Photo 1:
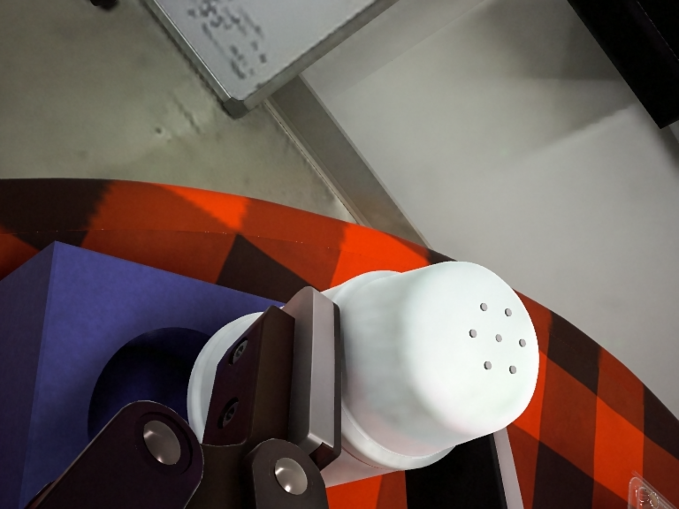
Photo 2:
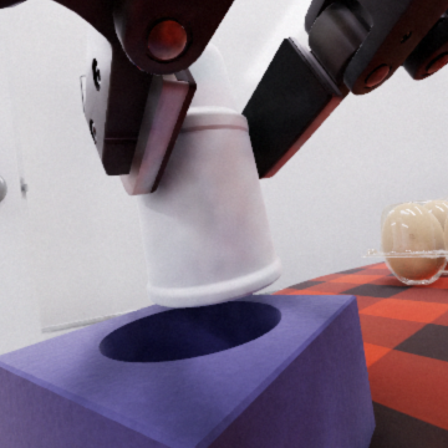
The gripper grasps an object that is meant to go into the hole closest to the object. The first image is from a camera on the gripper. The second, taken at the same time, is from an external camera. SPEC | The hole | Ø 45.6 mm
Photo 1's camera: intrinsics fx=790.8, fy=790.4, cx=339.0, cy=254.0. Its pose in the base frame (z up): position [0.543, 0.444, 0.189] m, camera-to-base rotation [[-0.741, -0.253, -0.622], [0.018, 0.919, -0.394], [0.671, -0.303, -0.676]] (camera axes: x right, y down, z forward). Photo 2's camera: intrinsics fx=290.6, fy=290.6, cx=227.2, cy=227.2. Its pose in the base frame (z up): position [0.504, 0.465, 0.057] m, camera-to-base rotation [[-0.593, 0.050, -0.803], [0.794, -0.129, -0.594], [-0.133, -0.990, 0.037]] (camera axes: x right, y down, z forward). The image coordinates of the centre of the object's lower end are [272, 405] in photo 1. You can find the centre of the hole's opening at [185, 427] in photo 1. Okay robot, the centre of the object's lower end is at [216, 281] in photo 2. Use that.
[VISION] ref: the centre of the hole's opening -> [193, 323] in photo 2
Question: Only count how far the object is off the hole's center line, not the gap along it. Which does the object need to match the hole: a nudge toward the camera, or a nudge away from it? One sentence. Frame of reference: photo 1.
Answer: It needs a nudge toward the camera.
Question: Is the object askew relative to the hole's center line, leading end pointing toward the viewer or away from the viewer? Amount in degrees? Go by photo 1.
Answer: away, 8°
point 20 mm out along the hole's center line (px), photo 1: [238, 411]
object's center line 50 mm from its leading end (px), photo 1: [408, 365]
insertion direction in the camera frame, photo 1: [-0.67, 0.30, 0.68]
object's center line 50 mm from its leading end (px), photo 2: [186, 124]
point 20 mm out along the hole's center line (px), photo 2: [184, 246]
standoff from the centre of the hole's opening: 7.5 mm
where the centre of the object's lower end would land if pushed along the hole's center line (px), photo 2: [219, 304]
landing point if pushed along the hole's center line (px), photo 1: [253, 410]
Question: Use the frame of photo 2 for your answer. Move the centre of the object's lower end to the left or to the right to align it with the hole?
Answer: left
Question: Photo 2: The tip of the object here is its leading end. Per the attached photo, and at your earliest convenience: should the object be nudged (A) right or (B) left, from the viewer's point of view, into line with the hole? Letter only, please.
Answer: B
